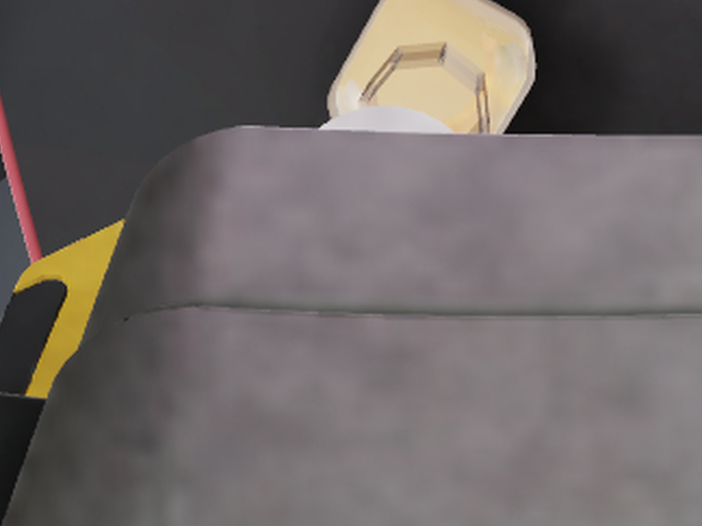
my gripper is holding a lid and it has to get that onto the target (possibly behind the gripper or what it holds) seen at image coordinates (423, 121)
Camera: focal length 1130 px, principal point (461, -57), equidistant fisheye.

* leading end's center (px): (383, 203)
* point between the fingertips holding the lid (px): (390, 186)
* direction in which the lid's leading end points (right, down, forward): [-0.12, -0.06, 0.99]
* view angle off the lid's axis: 16.8 degrees
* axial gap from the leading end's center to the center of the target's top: 36.4 mm
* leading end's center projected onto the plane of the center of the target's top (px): (405, 134)
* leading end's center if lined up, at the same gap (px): (405, 187)
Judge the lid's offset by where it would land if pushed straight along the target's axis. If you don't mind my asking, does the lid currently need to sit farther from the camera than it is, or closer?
closer
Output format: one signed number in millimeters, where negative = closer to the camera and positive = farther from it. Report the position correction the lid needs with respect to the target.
-3.2
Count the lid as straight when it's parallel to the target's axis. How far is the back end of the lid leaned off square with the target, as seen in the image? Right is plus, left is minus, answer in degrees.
8.1°
